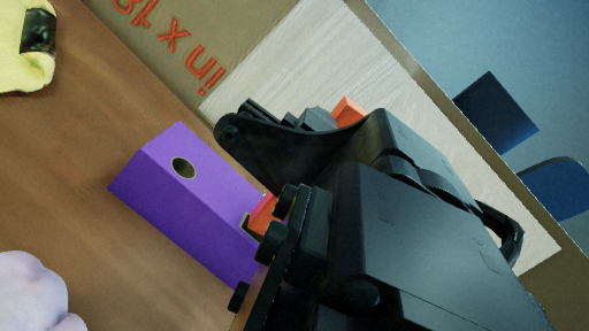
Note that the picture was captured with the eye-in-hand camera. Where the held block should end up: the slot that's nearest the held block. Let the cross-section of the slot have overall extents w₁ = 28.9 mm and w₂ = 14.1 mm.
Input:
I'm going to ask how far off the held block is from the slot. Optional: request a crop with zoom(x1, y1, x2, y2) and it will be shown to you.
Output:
zoom(220, 170, 340, 290)
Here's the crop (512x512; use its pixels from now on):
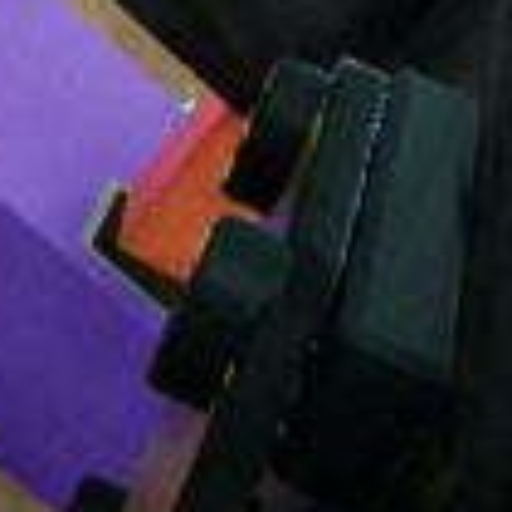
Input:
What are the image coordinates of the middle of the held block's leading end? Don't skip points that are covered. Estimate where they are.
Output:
[209, 264]
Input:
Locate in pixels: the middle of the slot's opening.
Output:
[182, 282]
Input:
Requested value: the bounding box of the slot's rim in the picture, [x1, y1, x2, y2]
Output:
[90, 186, 266, 382]
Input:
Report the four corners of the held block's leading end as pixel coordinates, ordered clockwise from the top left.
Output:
[127, 185], [295, 280], [293, 345], [114, 247]
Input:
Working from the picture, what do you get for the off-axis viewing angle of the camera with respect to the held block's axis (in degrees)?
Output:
56
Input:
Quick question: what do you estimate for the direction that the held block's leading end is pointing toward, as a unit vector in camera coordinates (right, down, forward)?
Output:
[-0.58, 0.71, 0.40]
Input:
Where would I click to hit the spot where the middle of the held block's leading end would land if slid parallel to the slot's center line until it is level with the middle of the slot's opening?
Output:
[183, 285]
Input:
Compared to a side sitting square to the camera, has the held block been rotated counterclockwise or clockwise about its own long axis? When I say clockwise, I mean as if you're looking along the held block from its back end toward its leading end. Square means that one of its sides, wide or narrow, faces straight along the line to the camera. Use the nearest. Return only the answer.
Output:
Counterclockwise
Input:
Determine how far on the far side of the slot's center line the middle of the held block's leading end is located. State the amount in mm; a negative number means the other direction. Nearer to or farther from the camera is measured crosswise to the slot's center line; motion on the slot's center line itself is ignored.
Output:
0
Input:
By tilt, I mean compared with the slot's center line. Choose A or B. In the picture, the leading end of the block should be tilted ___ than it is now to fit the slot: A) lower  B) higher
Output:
B
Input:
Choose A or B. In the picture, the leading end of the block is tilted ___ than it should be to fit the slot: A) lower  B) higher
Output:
A
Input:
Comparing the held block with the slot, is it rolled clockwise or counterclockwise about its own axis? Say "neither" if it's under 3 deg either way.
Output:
Counterclockwise
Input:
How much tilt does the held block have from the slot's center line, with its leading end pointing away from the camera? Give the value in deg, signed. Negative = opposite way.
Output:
1
